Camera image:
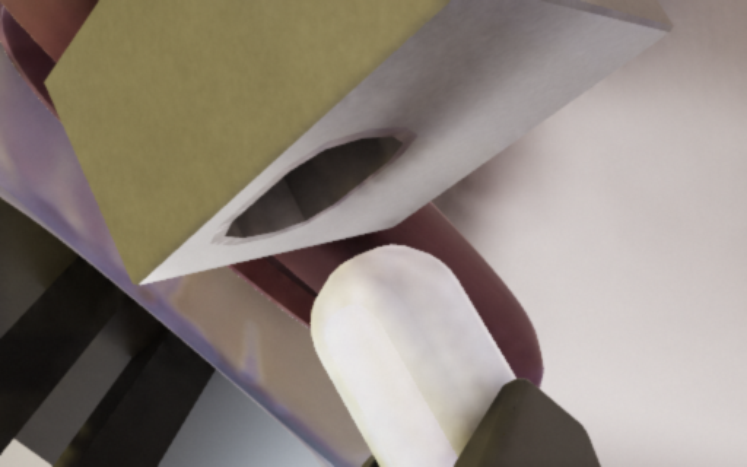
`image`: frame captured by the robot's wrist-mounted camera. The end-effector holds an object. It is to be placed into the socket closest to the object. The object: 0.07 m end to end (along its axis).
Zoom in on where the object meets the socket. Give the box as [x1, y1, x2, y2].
[70, 37, 500, 467]
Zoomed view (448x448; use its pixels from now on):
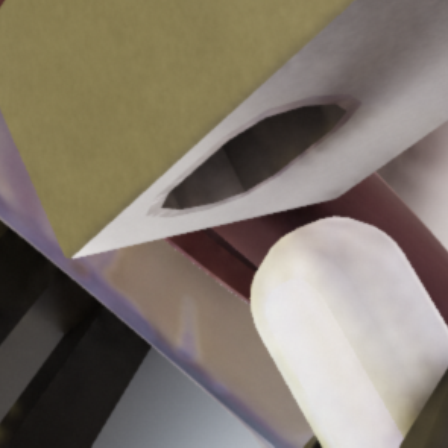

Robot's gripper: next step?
Swing the object's back end 3° left and 3° to the near side, pivoting on its leading end. Move the object 15.7 mm to the near side. Then push it straight in.

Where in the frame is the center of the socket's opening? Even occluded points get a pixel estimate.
x=254, y=159

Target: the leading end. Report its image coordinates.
x=295, y=231

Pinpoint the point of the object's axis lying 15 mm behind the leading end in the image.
x=347, y=322

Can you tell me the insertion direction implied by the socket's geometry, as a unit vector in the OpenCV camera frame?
[-0.45, -0.87, 0.19]

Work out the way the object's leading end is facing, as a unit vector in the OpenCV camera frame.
[-0.50, -0.86, 0.13]

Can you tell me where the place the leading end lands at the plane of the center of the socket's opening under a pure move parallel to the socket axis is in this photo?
x=271, y=184

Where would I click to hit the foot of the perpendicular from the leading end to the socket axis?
x=281, y=214

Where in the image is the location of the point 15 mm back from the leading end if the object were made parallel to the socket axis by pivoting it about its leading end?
x=342, y=325

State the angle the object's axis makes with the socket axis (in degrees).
5
